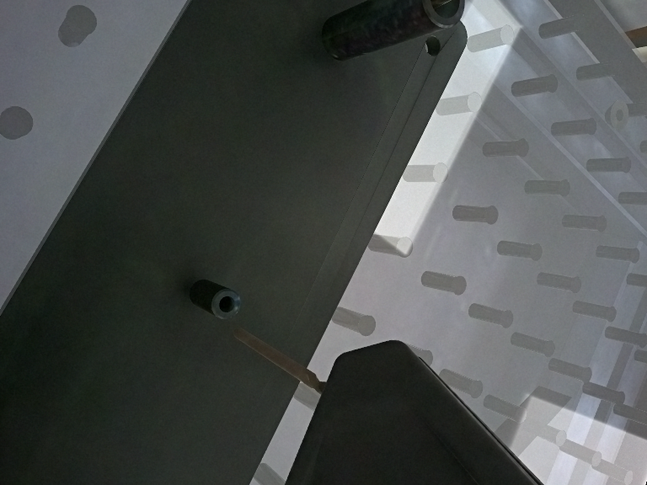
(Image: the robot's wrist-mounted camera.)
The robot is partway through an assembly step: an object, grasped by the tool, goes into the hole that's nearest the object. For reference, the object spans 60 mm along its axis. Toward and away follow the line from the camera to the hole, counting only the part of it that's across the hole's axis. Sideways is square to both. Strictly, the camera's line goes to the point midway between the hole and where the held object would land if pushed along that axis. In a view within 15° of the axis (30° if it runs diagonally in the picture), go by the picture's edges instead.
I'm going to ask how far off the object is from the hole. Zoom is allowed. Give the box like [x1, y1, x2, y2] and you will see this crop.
[210, 290, 320, 400]
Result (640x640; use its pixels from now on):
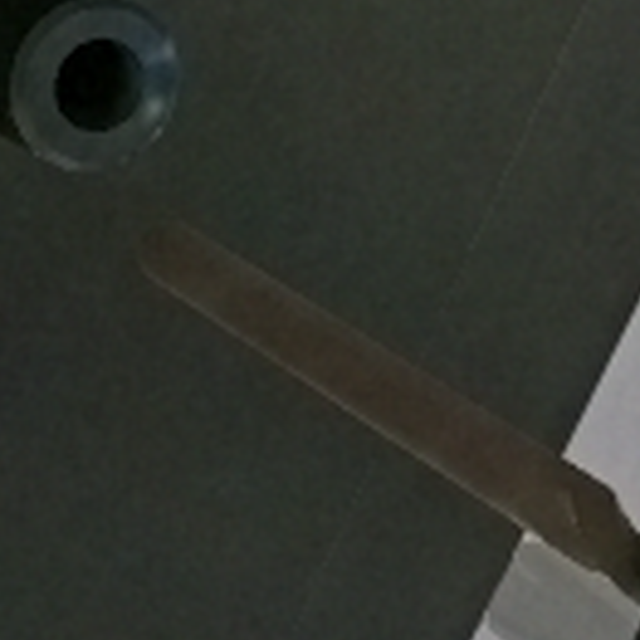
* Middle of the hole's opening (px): (99, 85)
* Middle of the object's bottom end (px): (165, 249)
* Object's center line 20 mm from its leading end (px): (415, 411)
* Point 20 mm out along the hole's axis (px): (340, 198)
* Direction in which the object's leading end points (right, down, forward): [-0.51, -0.12, 0.85]
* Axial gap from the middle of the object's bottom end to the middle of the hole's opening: 2 mm
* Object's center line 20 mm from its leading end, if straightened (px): (417, 387)
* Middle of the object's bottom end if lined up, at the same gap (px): (116, 93)
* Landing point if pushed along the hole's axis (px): (148, 239)
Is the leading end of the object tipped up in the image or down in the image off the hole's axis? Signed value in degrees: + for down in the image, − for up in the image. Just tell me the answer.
-2
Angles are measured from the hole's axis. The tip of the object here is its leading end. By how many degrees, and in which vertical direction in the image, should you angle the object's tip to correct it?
2° down
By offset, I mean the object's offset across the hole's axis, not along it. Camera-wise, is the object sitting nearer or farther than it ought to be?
farther
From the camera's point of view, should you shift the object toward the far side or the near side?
The near side
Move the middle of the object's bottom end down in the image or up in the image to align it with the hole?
Up
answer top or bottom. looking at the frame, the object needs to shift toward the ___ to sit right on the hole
top
